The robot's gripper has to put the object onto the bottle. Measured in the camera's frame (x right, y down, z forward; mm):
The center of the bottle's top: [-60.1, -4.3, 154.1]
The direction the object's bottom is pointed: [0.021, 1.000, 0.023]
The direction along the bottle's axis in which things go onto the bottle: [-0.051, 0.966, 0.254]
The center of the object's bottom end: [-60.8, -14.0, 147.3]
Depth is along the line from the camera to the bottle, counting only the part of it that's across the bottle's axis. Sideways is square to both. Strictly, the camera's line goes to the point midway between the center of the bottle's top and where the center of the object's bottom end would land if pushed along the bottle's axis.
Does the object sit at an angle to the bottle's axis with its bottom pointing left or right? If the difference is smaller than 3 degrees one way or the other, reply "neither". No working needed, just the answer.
neither
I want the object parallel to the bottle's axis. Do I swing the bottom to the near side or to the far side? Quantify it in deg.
14 degrees to the far side
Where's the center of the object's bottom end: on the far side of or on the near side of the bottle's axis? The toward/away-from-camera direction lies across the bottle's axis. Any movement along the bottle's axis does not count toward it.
Near side
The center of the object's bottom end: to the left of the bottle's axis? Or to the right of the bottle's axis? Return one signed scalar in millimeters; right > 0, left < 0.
-2.6
